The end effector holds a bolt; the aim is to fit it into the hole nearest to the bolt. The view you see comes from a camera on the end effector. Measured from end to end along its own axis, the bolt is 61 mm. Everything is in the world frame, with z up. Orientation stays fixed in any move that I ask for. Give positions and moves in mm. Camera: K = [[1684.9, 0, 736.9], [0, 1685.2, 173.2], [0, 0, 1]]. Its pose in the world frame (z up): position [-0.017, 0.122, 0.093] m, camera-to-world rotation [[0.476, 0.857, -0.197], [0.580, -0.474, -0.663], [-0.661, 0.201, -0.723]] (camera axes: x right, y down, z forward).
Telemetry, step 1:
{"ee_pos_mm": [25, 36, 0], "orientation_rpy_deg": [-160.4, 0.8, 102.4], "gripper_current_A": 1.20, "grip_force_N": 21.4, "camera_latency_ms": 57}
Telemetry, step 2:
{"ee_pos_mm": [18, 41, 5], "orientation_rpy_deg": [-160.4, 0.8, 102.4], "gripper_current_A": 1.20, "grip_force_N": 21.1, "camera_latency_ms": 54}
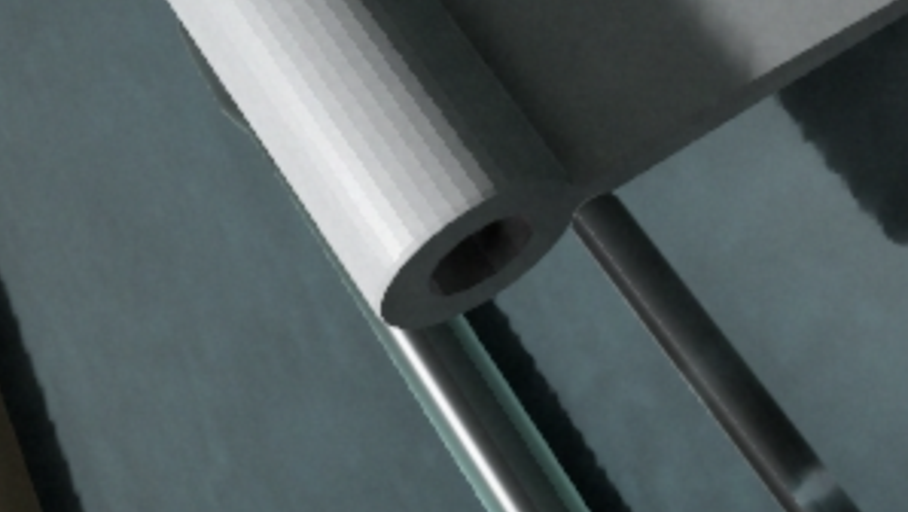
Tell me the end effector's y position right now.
41
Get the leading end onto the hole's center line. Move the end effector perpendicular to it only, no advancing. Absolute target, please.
[20, 33, 9]
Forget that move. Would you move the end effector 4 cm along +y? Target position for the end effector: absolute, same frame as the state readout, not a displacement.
[18, 81, 5]
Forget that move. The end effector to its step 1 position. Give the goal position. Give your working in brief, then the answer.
Now at [18, 41, 5]
Move by [7, -5, -5]
x: 18 + 7 = 25
y: 41 - 5 = 36
z: 5 - 5 = 0
Final answer: [25, 36, 0]
